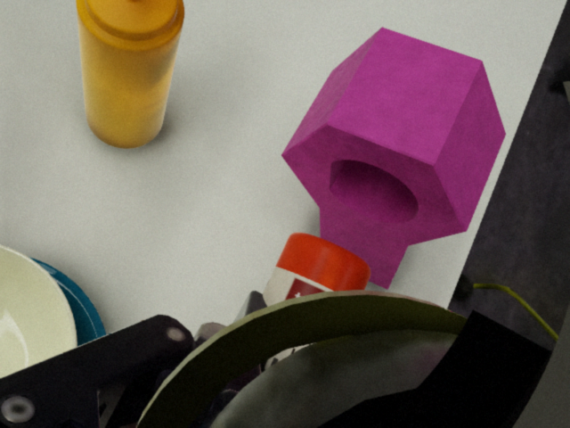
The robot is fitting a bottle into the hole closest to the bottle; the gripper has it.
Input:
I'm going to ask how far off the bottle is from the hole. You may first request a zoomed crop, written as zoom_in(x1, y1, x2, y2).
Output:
zoom_in(160, 108, 480, 428)
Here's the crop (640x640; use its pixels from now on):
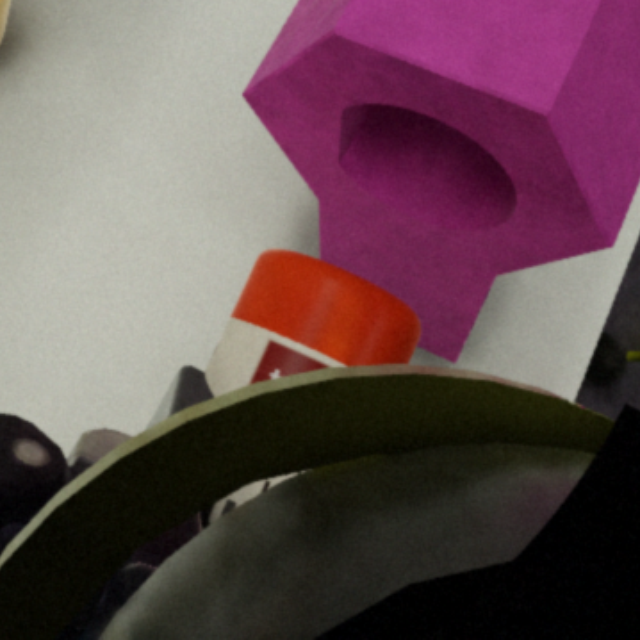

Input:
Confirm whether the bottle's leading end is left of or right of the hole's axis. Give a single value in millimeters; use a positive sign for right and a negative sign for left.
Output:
-3

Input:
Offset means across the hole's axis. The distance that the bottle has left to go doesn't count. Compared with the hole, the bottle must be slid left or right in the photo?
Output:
Right

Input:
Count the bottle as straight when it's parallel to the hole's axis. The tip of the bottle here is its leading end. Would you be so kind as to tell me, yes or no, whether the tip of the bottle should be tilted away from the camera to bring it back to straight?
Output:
Yes

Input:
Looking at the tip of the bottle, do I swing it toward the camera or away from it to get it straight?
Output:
Away

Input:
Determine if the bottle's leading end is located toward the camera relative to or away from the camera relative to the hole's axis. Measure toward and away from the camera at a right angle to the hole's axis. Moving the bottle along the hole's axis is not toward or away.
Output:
Away

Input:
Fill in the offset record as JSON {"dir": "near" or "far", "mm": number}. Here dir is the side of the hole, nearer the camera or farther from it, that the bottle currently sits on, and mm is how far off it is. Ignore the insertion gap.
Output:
{"dir": "far", "mm": 3}

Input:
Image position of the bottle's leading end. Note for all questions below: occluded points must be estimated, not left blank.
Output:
(342, 281)

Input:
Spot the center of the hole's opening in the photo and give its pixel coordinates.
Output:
(418, 170)

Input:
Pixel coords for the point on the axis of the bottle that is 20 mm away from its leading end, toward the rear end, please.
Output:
(296, 384)

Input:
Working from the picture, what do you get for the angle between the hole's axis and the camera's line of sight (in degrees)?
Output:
61

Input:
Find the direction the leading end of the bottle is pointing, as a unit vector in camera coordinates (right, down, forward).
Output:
[0.41, -0.89, 0.18]

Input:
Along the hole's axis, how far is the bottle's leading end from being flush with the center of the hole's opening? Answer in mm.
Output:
25 mm

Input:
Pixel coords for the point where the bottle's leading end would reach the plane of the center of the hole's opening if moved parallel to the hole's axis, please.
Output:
(399, 169)
